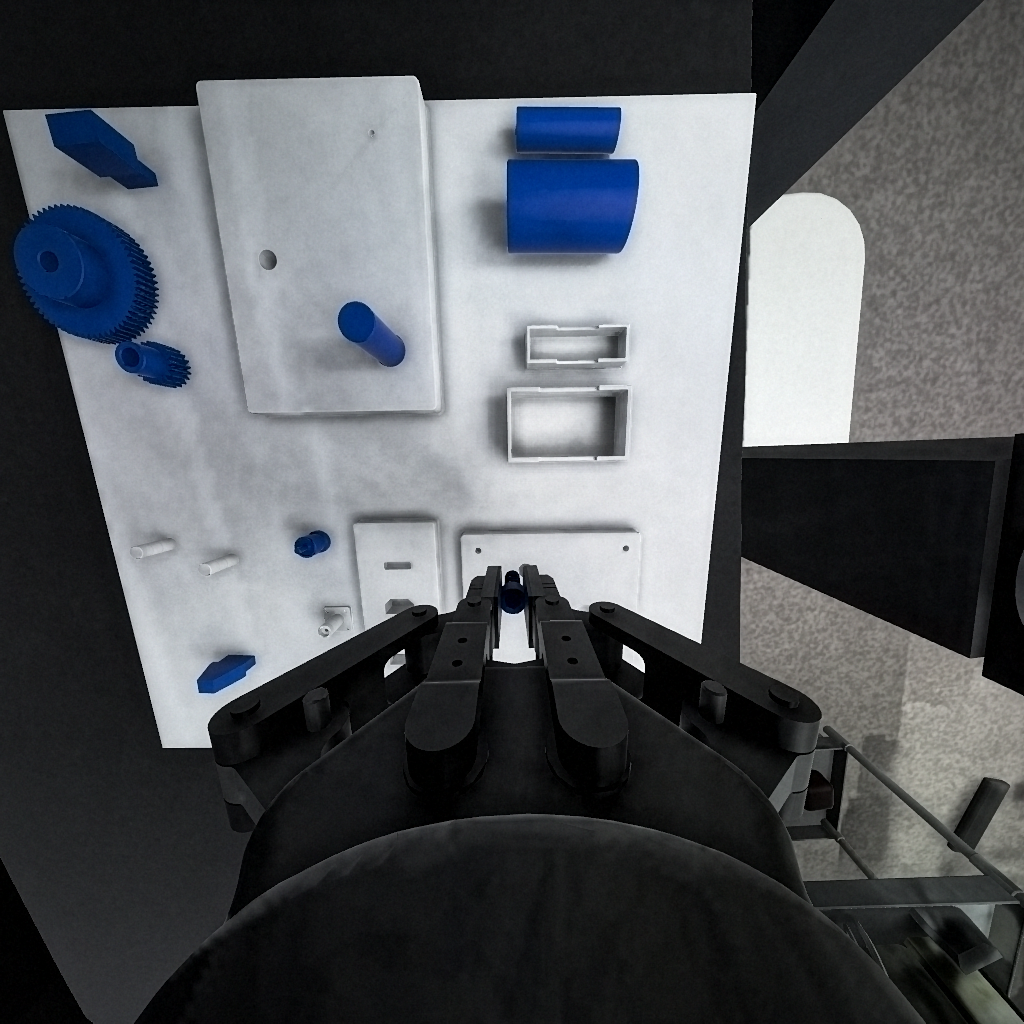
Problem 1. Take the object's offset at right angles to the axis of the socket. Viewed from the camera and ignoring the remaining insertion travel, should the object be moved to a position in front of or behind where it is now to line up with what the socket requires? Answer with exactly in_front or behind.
behind

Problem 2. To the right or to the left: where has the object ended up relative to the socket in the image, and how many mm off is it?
To the left, 8 mm
